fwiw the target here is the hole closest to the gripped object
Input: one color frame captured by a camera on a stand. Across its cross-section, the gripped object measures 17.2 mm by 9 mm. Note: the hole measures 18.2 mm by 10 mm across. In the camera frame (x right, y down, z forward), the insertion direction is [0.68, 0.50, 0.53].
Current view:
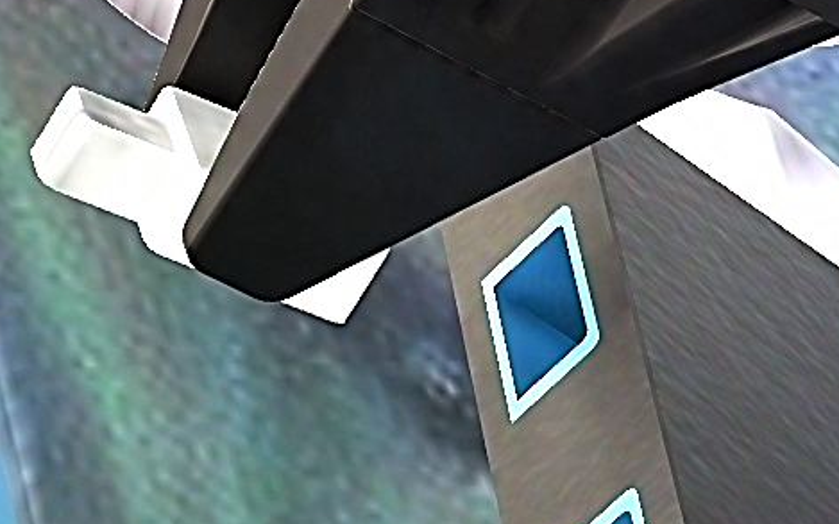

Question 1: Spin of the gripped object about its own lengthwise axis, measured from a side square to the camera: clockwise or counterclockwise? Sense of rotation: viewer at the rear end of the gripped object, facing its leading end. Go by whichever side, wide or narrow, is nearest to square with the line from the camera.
clockwise
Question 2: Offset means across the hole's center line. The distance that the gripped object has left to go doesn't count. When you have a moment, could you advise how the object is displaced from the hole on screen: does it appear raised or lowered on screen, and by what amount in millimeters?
Lowered, 4.4 mm
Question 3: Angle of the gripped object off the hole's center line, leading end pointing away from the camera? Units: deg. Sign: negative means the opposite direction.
-2.5
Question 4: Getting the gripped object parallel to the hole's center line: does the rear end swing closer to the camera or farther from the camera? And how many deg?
closer, 2.5°
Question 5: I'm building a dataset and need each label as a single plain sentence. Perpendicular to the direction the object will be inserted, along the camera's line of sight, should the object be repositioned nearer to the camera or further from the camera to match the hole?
It should be repositioned further from the camera.
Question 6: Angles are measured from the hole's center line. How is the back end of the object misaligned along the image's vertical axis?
Tilted down
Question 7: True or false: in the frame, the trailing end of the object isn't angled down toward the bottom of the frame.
False
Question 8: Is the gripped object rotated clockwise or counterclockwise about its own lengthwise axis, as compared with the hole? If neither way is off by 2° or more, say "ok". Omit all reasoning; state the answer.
counterclockwise
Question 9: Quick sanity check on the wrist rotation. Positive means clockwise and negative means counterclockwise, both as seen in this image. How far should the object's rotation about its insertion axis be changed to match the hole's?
7.2°
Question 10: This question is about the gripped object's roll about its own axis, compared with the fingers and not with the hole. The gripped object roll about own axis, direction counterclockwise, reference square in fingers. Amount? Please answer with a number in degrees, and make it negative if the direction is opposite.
-0.9
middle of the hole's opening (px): (540, 310)
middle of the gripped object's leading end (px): (353, 241)
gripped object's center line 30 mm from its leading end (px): (75, 131)
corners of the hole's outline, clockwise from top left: (492, 286), (562, 222), (588, 335), (517, 401)
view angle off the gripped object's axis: 65.1°
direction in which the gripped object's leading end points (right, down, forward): [0.79, 0.35, 0.50]
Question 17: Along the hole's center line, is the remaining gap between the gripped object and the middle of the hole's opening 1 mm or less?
no
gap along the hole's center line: 22.2 mm
